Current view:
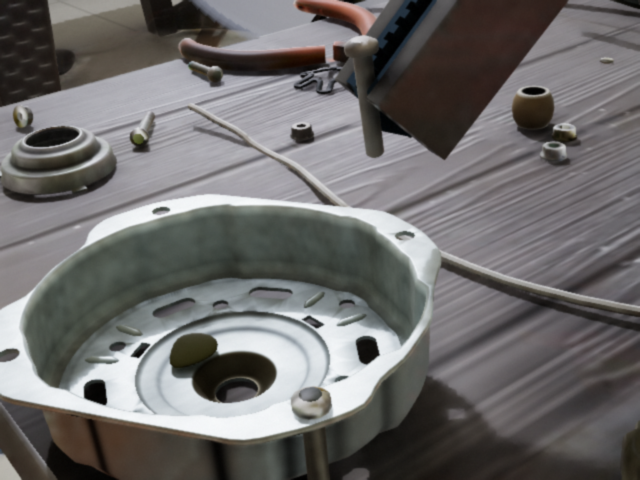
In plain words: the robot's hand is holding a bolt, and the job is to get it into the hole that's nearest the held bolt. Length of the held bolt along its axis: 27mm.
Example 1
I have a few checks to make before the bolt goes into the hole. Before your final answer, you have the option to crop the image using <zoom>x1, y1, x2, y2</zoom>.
<zoom>250, 50, 590, 390</zoom>
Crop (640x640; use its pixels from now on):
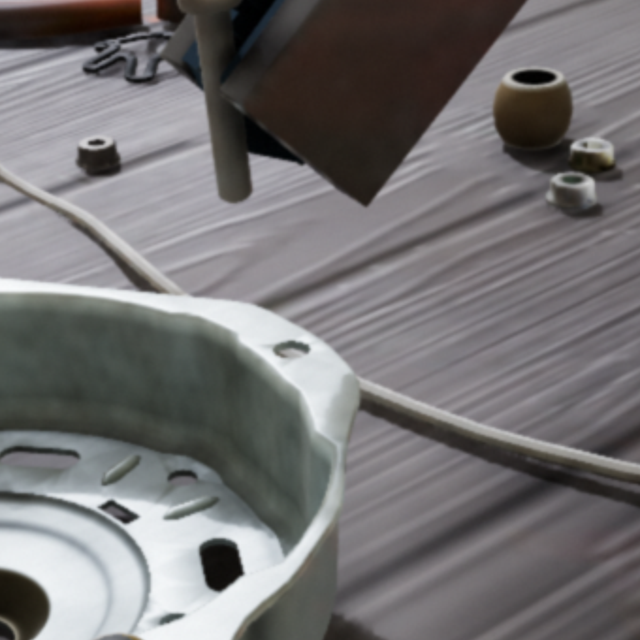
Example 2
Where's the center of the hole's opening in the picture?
x=291, y=349
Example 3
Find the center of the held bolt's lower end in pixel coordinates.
x=236, y=197
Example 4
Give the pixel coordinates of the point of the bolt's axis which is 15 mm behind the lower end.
x=221, y=82
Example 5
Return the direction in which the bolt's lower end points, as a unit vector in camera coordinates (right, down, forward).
[0.15, 0.84, 0.53]
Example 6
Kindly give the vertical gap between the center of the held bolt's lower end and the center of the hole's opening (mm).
21
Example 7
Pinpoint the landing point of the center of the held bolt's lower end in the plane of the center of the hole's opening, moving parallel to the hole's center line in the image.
x=243, y=349
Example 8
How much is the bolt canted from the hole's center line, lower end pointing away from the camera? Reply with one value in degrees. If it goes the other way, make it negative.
4
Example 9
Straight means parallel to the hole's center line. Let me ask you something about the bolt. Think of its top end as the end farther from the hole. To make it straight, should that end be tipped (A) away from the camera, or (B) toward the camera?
A
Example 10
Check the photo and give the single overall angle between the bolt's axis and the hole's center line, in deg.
6
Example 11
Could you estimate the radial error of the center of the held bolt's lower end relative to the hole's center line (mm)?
6
